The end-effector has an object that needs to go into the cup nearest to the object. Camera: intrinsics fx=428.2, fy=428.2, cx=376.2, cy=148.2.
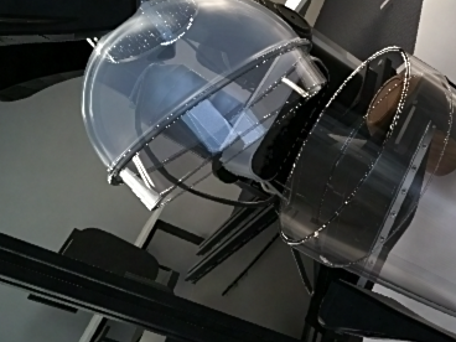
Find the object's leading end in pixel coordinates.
(245, 144)

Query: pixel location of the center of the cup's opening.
(336, 140)

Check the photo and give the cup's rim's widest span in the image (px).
216 px

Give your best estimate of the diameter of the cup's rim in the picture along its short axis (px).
68 px

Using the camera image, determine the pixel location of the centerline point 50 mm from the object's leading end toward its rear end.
(157, 35)

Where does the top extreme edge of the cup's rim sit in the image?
(388, 49)

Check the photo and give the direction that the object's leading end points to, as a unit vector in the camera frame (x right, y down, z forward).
[0.60, 0.79, 0.14]

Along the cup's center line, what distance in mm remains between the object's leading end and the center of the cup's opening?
27.2 mm

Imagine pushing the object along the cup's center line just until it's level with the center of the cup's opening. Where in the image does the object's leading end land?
(305, 176)

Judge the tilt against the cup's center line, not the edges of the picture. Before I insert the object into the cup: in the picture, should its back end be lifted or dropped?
Dropped

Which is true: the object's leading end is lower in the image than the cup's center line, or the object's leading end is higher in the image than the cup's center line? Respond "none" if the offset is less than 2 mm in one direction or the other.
lower

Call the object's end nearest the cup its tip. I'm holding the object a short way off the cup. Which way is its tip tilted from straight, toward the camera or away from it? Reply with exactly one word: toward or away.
toward

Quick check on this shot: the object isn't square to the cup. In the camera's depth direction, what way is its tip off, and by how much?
Toward the camera, 12.5°

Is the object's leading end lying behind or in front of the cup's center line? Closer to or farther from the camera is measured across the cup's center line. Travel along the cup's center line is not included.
behind

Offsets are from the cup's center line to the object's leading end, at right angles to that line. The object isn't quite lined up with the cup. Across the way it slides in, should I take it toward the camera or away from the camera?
toward
